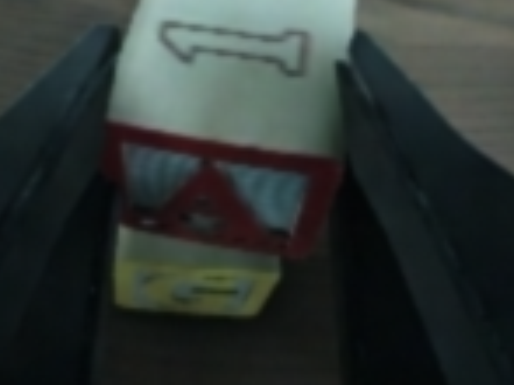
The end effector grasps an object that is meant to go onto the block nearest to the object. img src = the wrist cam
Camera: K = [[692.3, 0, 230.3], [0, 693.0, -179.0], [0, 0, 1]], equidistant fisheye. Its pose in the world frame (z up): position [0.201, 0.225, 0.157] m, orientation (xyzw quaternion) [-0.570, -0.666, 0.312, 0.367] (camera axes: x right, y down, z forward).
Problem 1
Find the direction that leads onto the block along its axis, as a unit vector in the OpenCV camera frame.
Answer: [-0.13, 0.83, 0.54]
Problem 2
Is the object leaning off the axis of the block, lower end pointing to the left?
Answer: no
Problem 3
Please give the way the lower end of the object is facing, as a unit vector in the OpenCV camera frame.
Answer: [-0.06, 0.85, 0.52]
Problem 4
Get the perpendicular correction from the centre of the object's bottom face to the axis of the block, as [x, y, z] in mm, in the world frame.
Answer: [-5.2, -2.0, 0.0]
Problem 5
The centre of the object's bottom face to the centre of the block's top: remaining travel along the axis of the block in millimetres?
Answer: 23.7 mm
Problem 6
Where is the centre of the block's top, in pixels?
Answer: (202, 196)
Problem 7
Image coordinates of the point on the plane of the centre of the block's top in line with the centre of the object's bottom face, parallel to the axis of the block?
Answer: (209, 221)
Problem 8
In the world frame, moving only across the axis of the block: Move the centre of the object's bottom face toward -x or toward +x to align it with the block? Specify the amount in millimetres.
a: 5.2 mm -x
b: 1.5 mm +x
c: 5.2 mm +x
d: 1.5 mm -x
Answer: a
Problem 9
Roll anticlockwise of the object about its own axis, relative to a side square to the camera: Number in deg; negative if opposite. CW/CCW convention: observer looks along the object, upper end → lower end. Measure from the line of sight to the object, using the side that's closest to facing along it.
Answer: -5
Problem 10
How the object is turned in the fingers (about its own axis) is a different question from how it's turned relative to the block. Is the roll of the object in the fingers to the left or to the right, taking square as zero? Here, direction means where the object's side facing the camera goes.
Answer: left
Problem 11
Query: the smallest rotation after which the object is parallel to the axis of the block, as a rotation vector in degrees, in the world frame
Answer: [-4, 1, 0]
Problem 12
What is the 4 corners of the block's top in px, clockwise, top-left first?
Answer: (133, 122), (275, 135), (280, 273), (116, 261)
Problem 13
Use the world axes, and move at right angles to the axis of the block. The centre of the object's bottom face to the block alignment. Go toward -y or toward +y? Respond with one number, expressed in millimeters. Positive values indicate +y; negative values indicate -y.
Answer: -2.0
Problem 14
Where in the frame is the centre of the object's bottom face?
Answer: (225, 162)
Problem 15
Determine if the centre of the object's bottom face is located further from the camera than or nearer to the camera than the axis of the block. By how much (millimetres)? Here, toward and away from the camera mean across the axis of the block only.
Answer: 4.9 mm nearer
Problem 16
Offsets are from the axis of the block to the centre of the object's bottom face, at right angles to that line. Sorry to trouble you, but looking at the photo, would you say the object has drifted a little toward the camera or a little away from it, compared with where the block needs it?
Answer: toward
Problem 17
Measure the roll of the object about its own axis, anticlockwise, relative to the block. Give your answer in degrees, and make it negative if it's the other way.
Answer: -9
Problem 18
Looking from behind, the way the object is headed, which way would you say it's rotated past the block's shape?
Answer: Clockwise.
